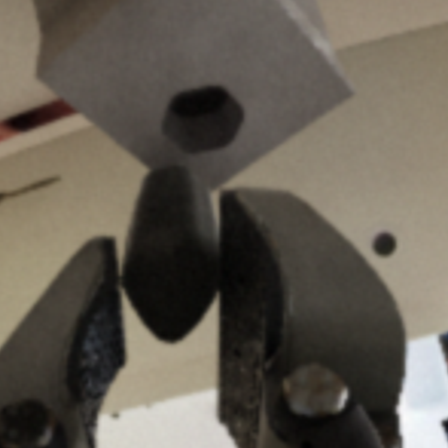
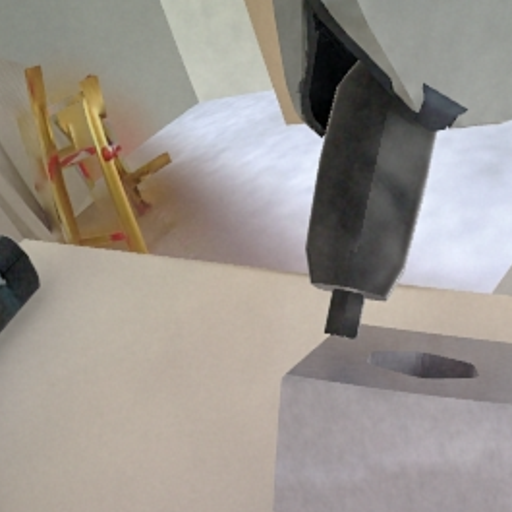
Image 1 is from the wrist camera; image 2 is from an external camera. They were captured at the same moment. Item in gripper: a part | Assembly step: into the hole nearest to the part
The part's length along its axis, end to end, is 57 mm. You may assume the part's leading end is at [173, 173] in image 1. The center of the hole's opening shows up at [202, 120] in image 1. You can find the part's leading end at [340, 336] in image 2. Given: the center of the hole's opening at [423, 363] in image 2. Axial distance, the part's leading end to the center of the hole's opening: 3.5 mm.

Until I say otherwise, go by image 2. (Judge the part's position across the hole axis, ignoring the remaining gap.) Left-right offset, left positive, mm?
13.6 mm
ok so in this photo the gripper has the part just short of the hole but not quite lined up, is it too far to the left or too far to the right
too far to the left
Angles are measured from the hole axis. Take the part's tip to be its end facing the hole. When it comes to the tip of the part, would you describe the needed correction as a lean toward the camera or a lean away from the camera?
Away
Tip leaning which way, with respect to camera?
Toward the camera.
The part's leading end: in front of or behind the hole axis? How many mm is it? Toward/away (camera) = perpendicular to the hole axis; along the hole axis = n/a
in front, 3.9 mm
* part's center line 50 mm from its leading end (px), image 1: [171, 309]
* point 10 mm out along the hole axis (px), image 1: [208, 146]
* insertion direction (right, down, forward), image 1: [-0.09, -0.76, 0.65]
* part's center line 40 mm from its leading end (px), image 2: [389, 105]
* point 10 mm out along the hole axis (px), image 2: [431, 303]
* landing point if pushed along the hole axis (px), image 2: [338, 358]
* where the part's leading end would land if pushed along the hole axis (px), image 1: [172, 164]
